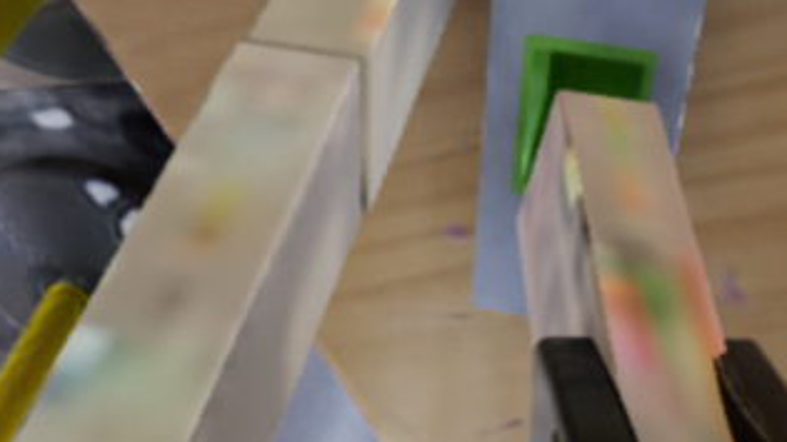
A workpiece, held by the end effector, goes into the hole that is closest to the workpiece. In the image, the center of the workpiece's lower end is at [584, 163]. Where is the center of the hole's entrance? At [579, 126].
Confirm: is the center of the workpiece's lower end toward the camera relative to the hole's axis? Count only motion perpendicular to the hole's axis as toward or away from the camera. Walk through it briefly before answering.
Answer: Leading end at [584, 163], hole at [579, 126]
Gap along the axis ≈ 7.1 mm
Pushed straight in, it lands at [591, 134]
Its miss has a component of 5.3 px away from the camera
Scale that way ≈ 5.19 px/mm
Offset = 5.3 / 5.19 = 1.0 mm
Final answer: No
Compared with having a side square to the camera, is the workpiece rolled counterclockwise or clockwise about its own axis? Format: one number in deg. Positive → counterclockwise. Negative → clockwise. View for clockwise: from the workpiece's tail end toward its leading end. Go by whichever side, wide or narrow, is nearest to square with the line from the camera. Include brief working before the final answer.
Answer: Across its leading end, its midline runs from [535, 156] to [633, 170]
Square to the camera, that would run from [534, 173] to [634, 154]
So it's rolled about 24° clockwise
Final answer: -24
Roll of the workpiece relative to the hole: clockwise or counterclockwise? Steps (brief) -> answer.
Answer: Across its leading end, its midline runs from [535, 156] to [633, 170]
Matched to the hole, that would run from [534, 163] to [634, 164]
So it's rolled about 10° clockwise
Final answer: Clockwise
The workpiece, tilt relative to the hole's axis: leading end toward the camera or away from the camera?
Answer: Away
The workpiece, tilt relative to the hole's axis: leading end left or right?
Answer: Left
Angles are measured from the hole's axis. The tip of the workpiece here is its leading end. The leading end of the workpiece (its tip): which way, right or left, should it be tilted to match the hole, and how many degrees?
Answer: Right, 14°
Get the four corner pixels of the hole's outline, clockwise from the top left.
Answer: [533, 47], [645, 64], [622, 200], [520, 183]
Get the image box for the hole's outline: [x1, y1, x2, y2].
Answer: [520, 47, 645, 200]
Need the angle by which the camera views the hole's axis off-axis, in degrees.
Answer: 38 deg
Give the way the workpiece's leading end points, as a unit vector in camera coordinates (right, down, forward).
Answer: [0.00, -0.66, 0.75]
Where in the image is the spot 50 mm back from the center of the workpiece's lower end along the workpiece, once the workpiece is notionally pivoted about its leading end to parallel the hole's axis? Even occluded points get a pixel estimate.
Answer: [525, 417]
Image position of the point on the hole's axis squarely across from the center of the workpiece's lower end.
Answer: [572, 155]
